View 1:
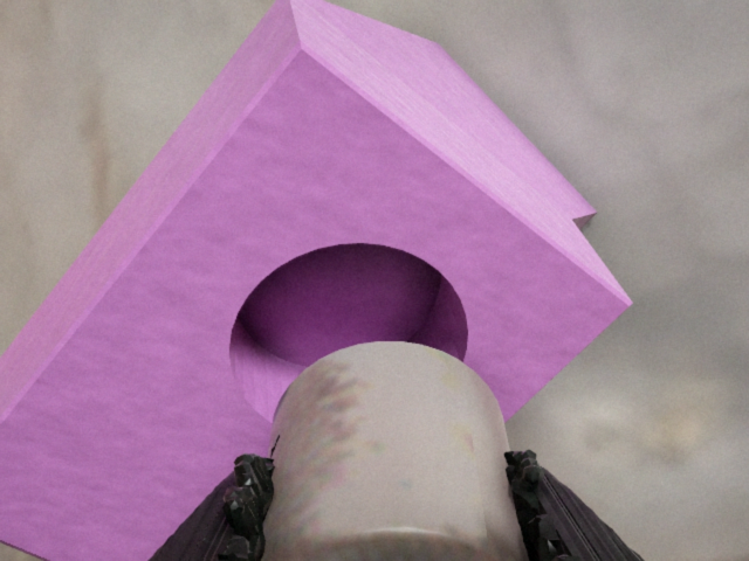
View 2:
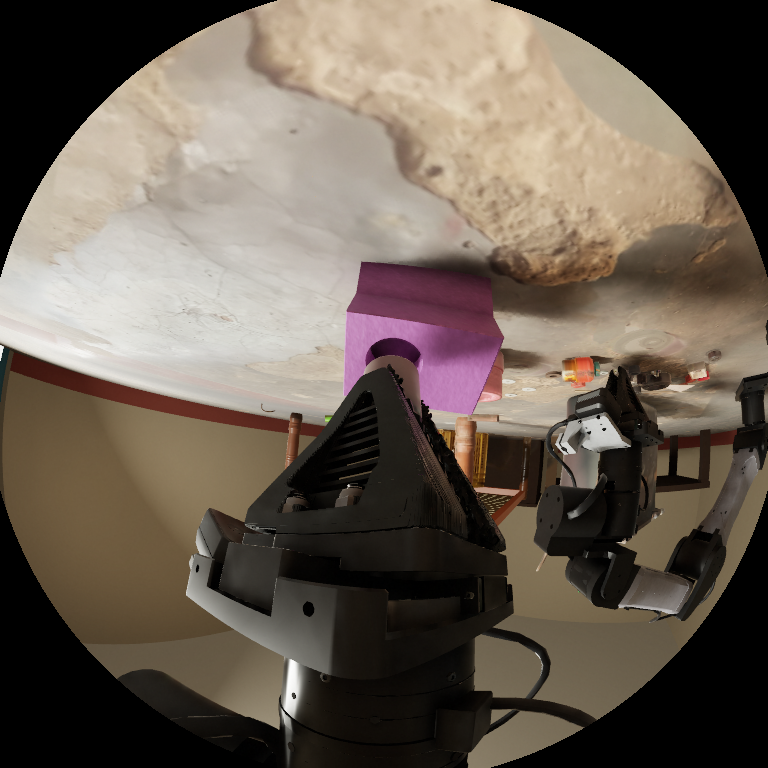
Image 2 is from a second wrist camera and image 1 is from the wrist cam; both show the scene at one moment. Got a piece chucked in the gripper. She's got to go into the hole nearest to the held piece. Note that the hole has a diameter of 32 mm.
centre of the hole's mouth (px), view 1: (350, 348)
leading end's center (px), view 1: (387, 433)
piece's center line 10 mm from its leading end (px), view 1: (389, 492)
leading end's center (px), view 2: (391, 375)
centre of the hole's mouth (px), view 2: (393, 363)
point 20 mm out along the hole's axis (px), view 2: (390, 385)
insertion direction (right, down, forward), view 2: [0.11, -0.62, 0.77]
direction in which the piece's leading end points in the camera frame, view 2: [0.04, -0.71, 0.70]
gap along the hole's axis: 15.8 mm
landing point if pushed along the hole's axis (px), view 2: (393, 358)
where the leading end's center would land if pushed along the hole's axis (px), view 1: (369, 357)

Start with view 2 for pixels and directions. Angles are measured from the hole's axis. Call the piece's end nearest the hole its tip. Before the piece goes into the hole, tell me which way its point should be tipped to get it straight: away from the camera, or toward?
Away

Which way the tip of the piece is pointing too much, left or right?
It points too much to the left.

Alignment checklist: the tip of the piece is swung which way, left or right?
left

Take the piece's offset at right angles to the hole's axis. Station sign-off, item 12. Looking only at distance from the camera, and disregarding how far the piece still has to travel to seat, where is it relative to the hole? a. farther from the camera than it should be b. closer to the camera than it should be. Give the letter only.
b
